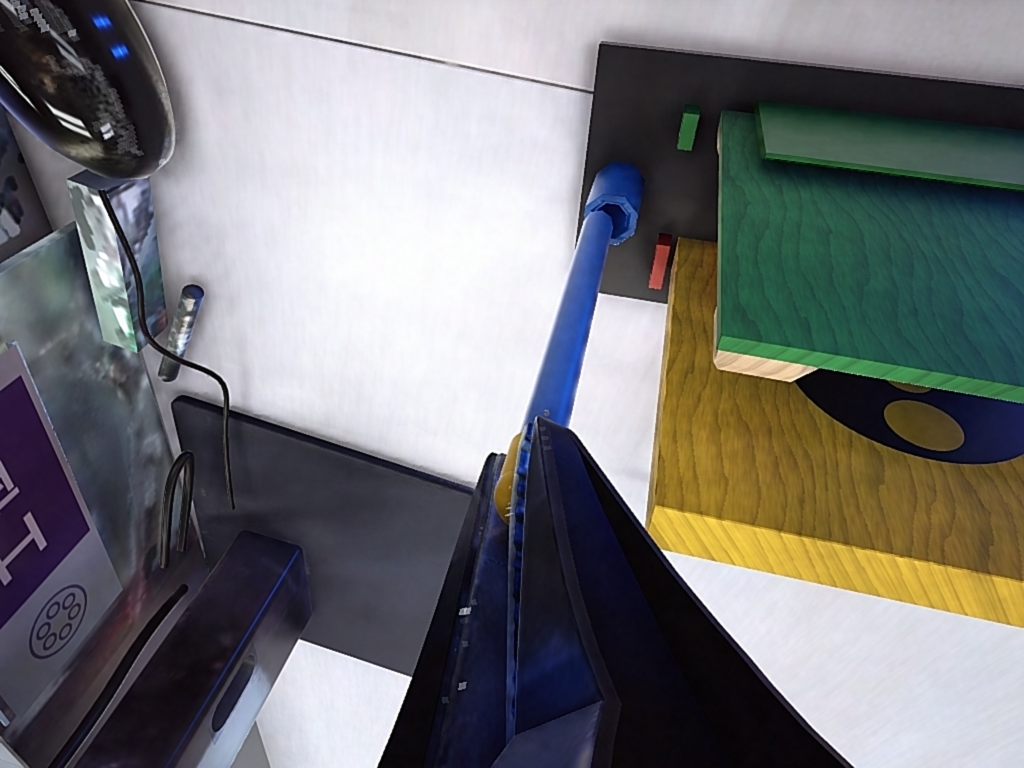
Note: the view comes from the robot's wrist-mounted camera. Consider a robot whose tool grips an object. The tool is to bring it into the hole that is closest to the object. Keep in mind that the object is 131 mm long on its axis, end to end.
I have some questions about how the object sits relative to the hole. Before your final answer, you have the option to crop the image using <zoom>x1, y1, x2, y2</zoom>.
<zoom>520, 160, 650, 290</zoom>
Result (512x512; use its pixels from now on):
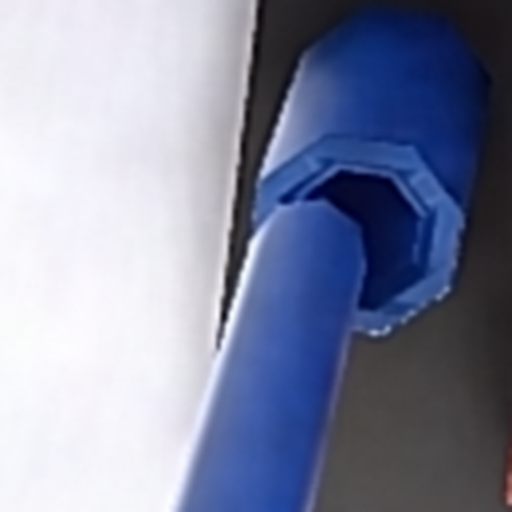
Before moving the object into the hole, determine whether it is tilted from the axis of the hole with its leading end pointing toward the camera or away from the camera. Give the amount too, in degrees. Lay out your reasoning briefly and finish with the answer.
If it were straight, the object would be seen about 26° from end-on
It's seen about 25° from end-on
Its rear end leans 26 - 25 = 1° toward the camera, so its leading end points away from the camera
So: Away, 1°
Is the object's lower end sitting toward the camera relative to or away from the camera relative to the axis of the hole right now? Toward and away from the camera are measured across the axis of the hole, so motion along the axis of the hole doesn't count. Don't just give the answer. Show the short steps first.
Leading end at [313, 238], hole at [354, 236]
Gap along the axis ≈ 8.9 mm
Pushed straight in, it lands at [326, 194]
Its miss has a component of 33.7 px toward the camera
Scale that way ≈ 10.79 px/mm
Offset = 33.7 / 10.79 = 3.1 mm
So: Toward
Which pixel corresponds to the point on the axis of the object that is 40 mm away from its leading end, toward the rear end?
[253, 467]
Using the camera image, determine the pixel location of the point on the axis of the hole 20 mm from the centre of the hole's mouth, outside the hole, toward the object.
[325, 341]
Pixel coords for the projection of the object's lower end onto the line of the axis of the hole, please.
[342, 281]
